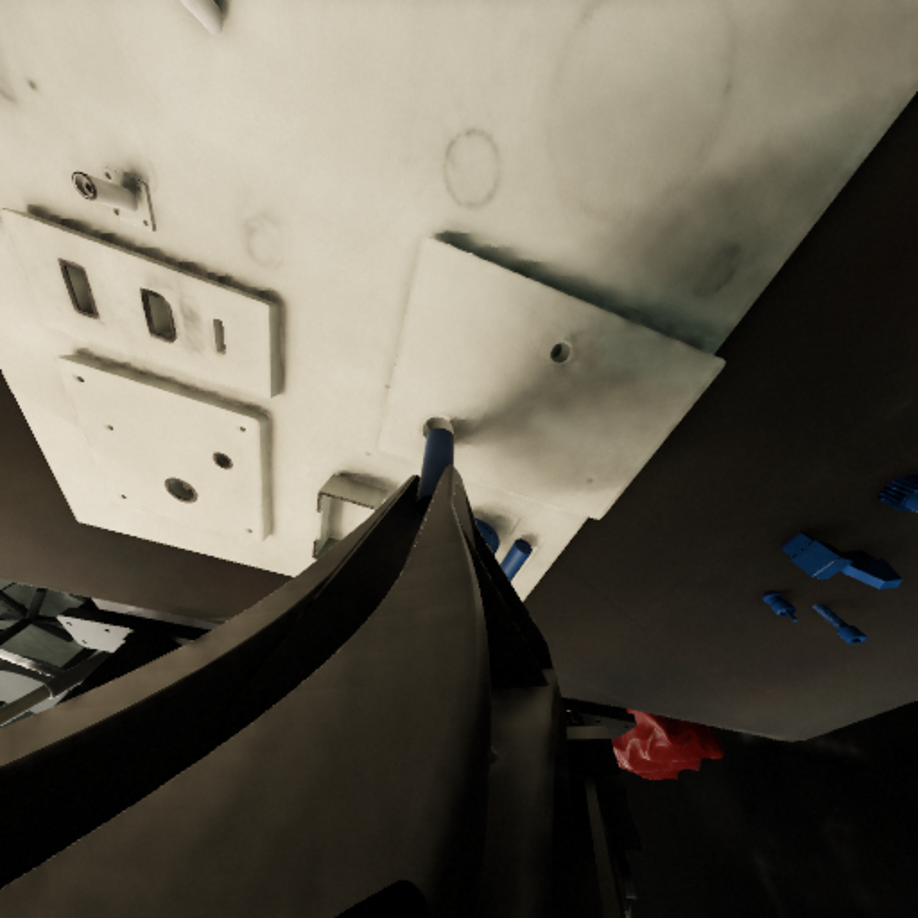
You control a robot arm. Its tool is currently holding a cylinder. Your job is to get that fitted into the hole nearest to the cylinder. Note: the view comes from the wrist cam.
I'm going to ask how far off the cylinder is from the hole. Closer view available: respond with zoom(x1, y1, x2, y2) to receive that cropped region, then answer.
zoom(350, 380, 530, 560)
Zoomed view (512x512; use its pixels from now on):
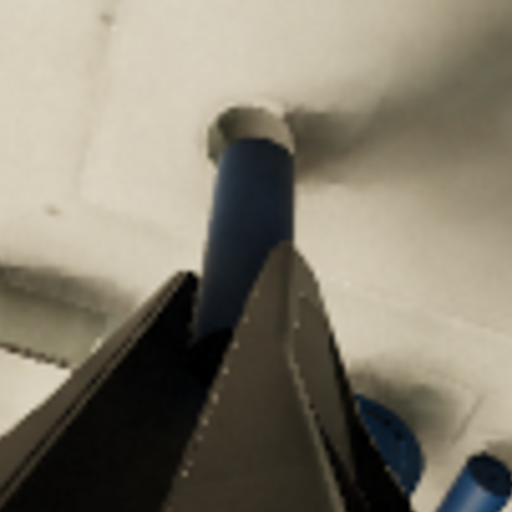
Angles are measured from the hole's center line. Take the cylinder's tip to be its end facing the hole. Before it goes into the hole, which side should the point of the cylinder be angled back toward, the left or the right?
It should be angled back toward the right.
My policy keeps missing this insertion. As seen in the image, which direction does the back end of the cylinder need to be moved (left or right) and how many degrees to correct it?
Left, 6 degrees
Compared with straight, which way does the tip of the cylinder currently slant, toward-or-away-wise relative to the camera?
Toward the camera
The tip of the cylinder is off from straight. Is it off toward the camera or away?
toward
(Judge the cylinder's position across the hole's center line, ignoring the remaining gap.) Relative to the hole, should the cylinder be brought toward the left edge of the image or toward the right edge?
It should be brought toward the left edge.
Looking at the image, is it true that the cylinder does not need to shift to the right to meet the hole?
Yes
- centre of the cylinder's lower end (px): (256, 168)
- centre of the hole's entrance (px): (249, 146)
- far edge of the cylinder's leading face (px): (246, 199)
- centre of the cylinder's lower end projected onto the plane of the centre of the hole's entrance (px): (259, 157)
